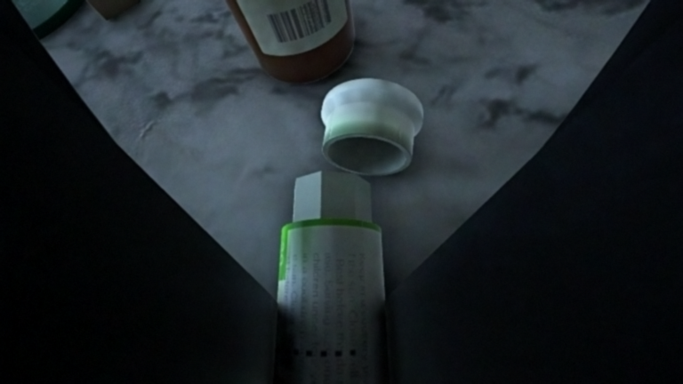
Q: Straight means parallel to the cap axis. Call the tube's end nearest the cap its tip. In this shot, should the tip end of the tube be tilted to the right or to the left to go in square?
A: It should be tilted to the right.
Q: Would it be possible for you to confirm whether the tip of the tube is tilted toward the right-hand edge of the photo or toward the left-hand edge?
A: It is tilted toward the left-hand edge.
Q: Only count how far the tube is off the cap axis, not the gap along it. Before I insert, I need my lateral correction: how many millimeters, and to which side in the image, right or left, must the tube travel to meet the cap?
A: 9.4 mm, right
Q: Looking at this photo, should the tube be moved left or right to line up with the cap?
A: It should be moved right.
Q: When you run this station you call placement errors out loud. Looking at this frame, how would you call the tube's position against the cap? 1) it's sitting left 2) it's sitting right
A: 1
